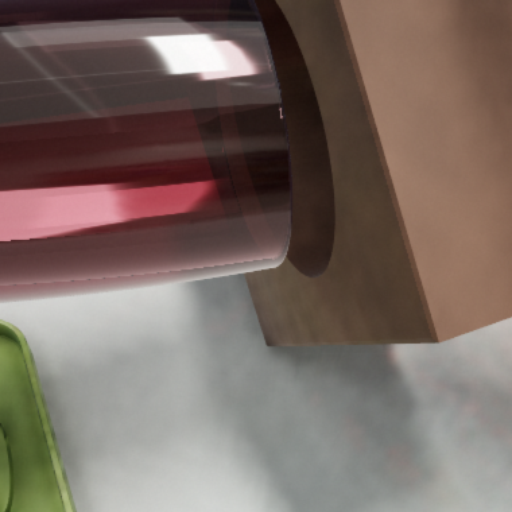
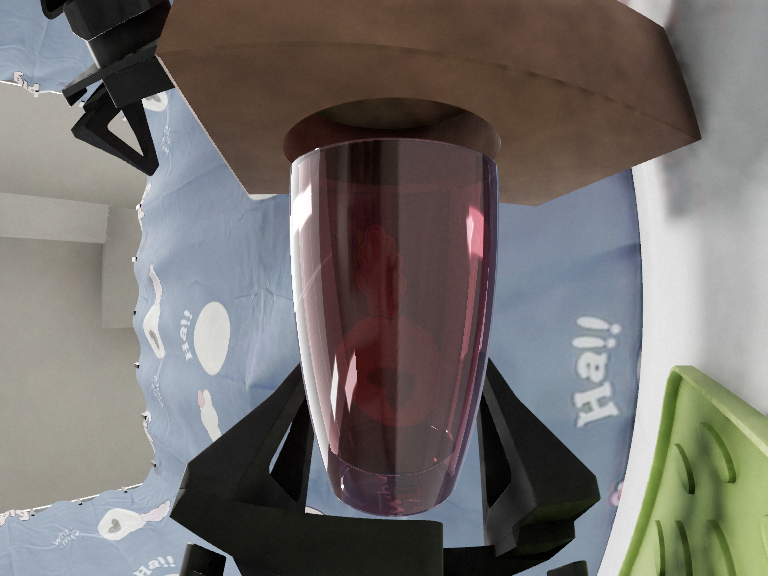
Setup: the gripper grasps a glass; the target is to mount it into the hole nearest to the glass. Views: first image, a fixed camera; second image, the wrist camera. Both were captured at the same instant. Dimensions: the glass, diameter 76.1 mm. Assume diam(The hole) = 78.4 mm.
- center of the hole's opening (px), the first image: (275, 139)
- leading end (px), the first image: (248, 129)
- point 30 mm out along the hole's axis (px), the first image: (163, 160)
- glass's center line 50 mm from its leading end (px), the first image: (40, 147)
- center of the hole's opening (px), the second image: (391, 153)
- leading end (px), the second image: (394, 172)
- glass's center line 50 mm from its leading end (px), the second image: (394, 307)
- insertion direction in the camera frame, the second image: [-0.01, -1.00, 0.03]
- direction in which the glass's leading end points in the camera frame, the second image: [0.00, -1.00, -0.06]
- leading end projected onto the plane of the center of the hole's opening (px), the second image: (393, 157)
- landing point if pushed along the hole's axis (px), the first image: (269, 125)
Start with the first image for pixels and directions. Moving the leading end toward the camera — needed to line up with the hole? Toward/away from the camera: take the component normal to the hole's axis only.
yes
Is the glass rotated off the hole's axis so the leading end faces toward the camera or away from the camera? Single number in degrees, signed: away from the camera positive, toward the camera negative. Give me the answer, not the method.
-1.3
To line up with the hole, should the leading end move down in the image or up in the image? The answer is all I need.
down
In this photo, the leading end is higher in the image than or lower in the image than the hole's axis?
higher
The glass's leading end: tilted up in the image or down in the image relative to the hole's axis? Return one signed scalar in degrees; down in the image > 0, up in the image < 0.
+4.5
